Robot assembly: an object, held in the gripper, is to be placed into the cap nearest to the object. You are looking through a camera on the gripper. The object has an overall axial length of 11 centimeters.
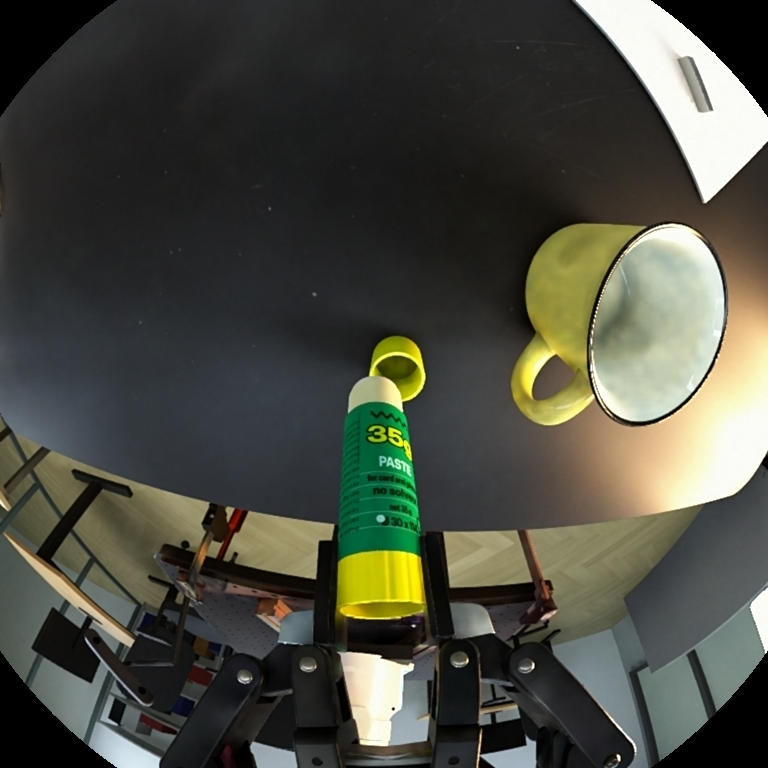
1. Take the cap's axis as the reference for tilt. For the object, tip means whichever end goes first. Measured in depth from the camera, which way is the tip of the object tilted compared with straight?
Toward the camera
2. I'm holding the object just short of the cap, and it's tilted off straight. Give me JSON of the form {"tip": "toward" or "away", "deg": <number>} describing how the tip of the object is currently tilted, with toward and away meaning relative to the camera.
{"tip": "toward", "deg": 10}
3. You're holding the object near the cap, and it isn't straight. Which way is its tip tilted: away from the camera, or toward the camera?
toward
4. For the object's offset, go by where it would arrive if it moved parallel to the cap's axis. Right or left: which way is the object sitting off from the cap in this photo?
left
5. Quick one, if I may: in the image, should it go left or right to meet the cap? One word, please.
right
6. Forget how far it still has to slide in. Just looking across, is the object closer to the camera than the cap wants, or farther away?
farther away
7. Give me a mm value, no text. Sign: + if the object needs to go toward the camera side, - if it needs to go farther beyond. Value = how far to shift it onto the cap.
5.7
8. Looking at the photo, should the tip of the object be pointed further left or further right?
It should be pointed further right.
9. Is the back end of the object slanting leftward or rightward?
It slants rightward.
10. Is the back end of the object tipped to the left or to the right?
right
